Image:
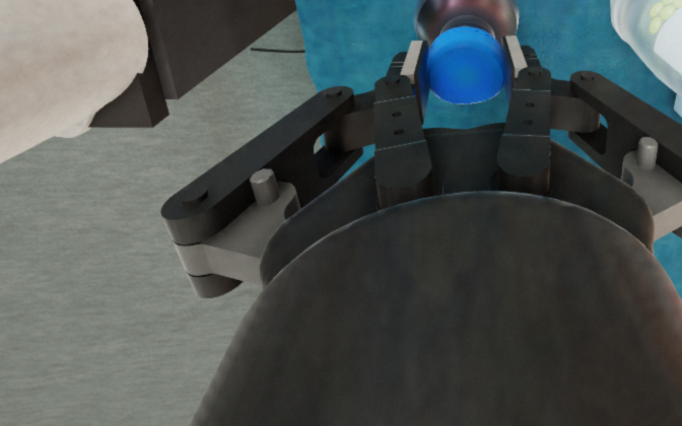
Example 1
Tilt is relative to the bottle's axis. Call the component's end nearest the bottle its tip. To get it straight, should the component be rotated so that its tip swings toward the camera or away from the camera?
Away from the camera
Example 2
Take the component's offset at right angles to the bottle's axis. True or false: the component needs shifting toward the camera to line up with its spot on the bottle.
False
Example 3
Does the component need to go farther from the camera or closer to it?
Farther from the camera, by 1.9 mm.
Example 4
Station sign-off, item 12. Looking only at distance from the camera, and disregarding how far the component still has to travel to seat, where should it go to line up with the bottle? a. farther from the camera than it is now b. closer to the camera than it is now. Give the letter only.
a
